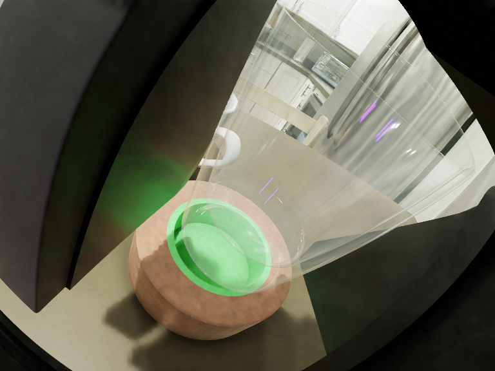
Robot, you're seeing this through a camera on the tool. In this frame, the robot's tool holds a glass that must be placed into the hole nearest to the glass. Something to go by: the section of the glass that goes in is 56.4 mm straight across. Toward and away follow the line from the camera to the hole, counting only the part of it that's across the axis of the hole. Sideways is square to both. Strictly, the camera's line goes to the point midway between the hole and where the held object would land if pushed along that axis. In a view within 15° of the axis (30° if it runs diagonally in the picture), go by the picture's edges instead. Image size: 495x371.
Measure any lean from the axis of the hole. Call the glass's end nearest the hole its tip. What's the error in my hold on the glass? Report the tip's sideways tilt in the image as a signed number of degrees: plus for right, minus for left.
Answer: -3°
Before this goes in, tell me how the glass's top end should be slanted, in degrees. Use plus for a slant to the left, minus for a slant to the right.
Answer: +3°
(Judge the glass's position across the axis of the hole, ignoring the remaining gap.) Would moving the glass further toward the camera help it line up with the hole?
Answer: No
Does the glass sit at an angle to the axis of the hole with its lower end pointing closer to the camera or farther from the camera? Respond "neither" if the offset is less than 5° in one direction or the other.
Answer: neither
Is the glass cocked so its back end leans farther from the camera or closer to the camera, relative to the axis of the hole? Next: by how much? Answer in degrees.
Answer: Farther, 4°
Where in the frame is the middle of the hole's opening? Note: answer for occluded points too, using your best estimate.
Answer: [222, 242]
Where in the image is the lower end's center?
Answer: [234, 241]
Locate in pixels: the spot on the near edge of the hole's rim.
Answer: [194, 274]
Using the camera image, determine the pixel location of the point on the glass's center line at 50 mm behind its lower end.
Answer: [313, 157]
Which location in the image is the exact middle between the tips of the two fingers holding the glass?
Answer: [252, 212]
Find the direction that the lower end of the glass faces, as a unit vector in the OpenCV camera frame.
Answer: [-0.55, 0.67, 0.51]
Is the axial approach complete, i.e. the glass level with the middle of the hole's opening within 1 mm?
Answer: No
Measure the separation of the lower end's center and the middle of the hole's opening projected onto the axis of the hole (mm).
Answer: 27.3 mm
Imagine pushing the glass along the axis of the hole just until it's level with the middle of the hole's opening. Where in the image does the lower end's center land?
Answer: [210, 268]
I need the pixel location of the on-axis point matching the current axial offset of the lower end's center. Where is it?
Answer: [246, 213]
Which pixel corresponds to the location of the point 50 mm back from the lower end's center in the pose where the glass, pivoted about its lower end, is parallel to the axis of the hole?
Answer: [305, 155]
